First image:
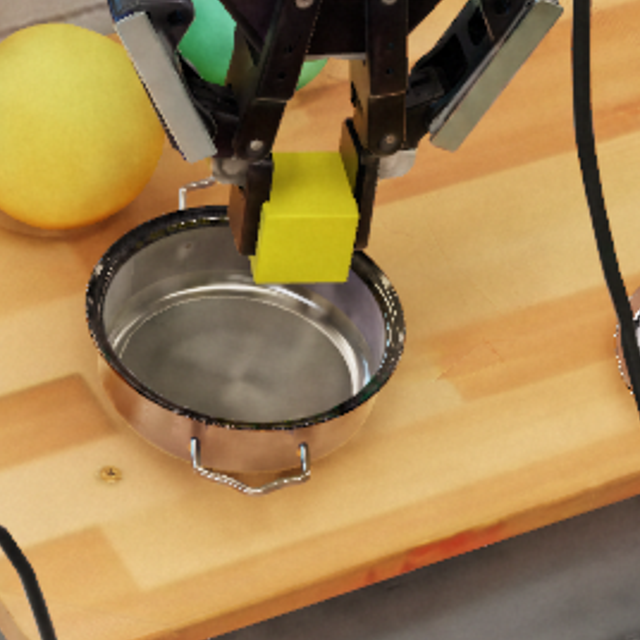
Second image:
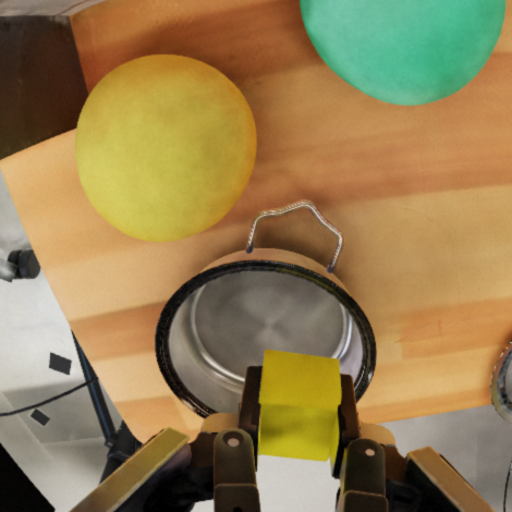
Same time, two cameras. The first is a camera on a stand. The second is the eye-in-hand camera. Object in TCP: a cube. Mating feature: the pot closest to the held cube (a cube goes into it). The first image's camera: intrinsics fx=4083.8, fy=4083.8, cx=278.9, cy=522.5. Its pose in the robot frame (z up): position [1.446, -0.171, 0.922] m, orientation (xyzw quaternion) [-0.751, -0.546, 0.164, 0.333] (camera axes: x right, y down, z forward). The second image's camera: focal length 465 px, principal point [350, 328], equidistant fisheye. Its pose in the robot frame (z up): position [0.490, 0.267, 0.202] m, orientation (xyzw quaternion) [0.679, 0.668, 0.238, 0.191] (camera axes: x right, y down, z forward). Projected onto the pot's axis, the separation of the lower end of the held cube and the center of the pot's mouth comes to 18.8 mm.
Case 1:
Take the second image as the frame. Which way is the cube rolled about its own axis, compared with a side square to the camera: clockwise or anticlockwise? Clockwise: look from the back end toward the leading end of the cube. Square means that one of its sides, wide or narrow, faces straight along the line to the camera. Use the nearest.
clockwise

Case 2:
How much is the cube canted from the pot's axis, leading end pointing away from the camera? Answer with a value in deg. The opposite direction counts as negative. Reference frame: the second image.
-1

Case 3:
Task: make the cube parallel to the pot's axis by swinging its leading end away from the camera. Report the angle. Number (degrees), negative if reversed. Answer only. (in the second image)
1

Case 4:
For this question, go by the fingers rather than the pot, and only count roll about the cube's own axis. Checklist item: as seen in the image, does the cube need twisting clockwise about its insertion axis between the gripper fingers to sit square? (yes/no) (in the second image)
No

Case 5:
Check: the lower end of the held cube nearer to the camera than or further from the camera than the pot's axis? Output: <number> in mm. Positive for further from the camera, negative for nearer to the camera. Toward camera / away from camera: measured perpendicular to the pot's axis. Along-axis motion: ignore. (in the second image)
-7

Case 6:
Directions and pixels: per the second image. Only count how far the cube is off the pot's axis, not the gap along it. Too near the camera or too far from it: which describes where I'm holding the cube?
Too near the camera.

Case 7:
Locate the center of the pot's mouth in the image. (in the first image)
[246, 314]

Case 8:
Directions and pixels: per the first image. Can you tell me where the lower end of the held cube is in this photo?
[293, 251]

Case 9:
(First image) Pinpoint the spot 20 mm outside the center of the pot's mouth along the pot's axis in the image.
[253, 267]

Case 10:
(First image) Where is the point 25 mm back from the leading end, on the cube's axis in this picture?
[304, 192]

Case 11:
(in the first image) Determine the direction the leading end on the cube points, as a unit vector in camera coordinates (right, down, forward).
[-0.12, 0.67, 0.73]

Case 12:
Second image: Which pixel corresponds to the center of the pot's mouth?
[264, 362]

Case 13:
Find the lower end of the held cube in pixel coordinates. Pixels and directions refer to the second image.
[296, 380]

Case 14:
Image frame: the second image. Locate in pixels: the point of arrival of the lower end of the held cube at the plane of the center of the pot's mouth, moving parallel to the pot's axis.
[297, 351]

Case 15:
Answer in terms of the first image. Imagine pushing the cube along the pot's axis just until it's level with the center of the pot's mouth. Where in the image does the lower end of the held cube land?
[286, 294]
